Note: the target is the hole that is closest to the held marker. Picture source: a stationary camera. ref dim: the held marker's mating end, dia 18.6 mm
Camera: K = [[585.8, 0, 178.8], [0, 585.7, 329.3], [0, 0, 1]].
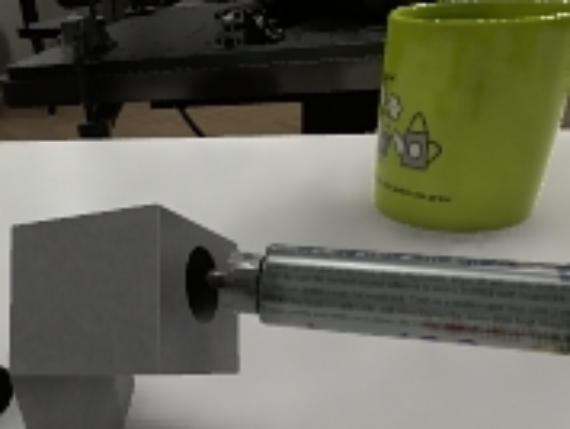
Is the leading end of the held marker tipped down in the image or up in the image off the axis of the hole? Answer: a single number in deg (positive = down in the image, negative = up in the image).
-9
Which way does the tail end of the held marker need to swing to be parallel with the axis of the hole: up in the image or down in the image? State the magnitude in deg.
up, 9 degrees
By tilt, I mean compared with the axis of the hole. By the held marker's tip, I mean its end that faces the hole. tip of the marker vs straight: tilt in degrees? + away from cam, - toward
-14°
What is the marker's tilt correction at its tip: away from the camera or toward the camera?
The tip needs 14° away from the camera.
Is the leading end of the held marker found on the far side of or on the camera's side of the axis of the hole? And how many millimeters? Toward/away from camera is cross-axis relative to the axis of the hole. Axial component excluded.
camera's side, 5 mm
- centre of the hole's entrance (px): (203, 285)
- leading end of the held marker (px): (206, 278)
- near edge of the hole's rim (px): (185, 287)
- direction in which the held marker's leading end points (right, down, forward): [-0.97, -0.10, 0.22]
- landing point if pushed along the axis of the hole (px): (194, 278)
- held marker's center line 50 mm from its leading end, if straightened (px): (438, 259)
